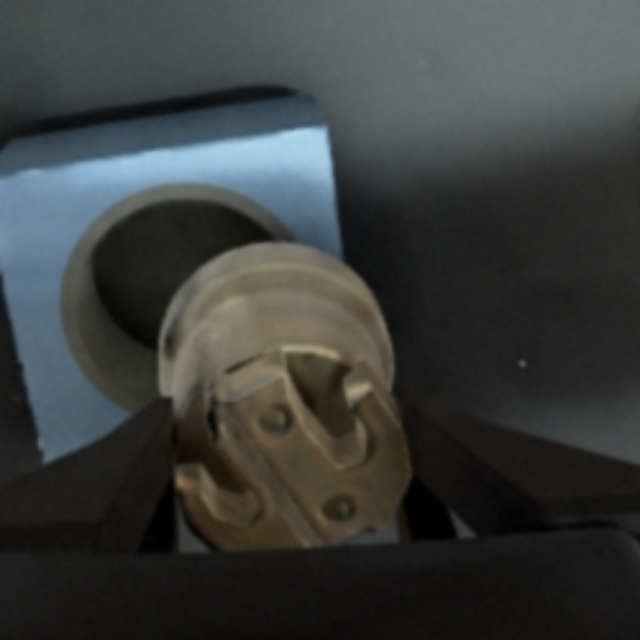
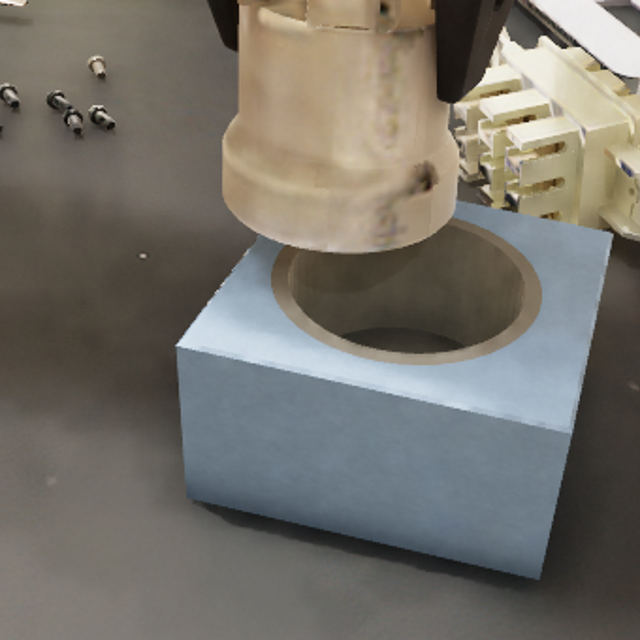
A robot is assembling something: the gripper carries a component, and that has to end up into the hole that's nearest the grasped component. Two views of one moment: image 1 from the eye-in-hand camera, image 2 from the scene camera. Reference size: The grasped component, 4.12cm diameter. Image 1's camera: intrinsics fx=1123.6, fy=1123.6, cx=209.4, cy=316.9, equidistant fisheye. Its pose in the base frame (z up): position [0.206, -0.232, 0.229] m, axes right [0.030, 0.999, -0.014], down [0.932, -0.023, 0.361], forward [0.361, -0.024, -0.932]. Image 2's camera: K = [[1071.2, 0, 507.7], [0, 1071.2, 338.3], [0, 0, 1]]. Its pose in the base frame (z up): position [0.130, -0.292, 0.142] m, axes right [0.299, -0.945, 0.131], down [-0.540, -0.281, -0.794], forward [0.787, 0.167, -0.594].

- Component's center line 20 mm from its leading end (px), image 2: (346, 90)
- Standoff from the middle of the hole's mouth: 10.1 mm

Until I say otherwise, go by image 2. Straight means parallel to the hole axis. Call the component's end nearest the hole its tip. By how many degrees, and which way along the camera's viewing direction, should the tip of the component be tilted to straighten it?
3° away from the camera

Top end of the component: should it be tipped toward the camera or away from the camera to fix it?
toward
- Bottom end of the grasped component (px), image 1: (273, 348)

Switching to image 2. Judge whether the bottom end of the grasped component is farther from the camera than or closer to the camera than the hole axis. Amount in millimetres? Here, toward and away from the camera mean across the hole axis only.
9.3 mm farther

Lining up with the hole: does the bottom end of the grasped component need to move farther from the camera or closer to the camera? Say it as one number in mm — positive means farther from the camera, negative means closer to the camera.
-9.3
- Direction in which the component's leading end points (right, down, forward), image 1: [0.00, -0.40, 0.91]
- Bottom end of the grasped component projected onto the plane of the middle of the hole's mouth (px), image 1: (271, 328)
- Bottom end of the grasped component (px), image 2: (341, 197)
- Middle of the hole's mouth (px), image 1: (188, 309)
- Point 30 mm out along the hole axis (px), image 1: (182, 376)

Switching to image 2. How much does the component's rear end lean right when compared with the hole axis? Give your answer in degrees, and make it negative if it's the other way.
0
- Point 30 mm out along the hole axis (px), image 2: (423, 125)
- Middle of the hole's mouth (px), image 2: (408, 279)
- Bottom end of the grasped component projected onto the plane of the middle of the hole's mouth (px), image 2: (339, 245)
